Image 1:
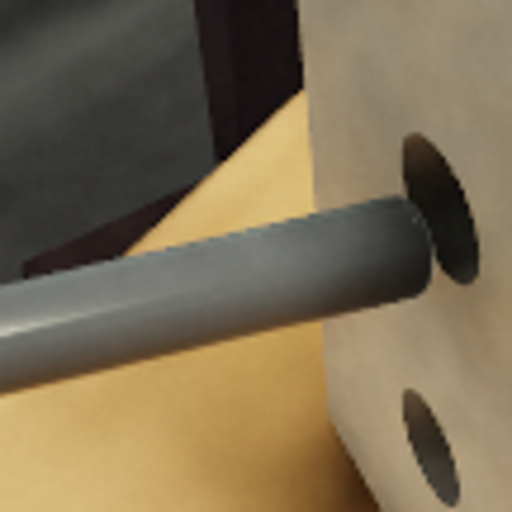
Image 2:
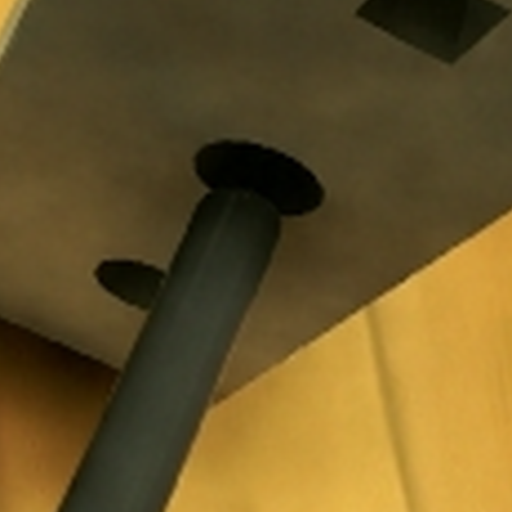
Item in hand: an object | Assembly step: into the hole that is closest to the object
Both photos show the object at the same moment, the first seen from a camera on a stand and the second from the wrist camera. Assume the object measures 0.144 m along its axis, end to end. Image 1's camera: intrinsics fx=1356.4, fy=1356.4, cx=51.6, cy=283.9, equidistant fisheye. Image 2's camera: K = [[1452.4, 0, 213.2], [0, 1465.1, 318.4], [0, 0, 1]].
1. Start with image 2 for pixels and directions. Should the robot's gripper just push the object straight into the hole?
No. Swing the object's rear end 4 deg right and 6 deg farther from the camera, pivoting on its leading end. Move the object 0.33 cm closer to the camera. Then push it straight in.
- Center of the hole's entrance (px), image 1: (439, 210)
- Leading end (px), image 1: (420, 242)
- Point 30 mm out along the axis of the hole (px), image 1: (174, 310)
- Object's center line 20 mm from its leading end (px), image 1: (240, 285)
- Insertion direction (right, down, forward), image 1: [0.94, -0.35, 0.06]
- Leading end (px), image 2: (245, 207)
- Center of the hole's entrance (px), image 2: (258, 179)
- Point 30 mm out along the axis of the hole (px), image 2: (188, 391)
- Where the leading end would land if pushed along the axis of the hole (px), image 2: (251, 191)
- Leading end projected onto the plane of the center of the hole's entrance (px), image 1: (440, 234)
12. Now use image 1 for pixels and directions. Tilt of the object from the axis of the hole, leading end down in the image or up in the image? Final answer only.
Down
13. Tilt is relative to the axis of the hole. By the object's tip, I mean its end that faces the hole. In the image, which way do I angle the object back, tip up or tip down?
Tip up
